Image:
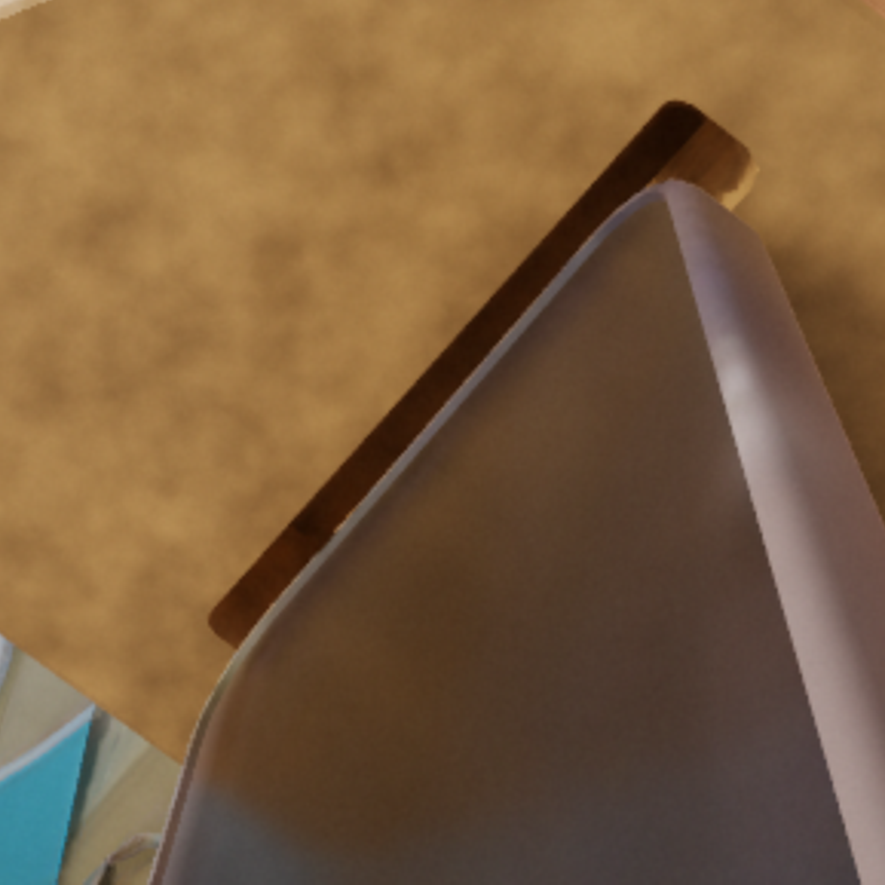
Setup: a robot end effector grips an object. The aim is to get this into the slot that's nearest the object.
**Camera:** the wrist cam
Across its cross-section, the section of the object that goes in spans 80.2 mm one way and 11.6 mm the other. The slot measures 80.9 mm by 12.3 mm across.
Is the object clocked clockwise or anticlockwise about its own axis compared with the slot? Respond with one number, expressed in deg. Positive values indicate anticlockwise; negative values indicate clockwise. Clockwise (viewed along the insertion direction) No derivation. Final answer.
1
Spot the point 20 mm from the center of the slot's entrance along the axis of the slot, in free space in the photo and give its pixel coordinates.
(456, 505)
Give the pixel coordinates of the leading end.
(463, 457)
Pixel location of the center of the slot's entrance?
(466, 411)
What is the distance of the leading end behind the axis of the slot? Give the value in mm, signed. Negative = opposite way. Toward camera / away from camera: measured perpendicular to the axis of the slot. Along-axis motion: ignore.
4
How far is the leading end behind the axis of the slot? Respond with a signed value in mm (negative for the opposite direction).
4
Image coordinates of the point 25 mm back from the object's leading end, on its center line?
(455, 578)
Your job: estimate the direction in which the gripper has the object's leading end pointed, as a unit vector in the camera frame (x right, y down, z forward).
[0.13, -0.27, 0.95]
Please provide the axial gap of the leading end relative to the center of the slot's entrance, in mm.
3
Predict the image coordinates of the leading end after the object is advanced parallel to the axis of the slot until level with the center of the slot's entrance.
(464, 443)
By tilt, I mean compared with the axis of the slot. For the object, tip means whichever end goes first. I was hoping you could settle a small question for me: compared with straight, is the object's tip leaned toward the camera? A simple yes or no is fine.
No
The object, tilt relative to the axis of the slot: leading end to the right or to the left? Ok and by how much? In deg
1° left
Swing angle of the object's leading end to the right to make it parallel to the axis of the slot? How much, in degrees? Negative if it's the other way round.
1
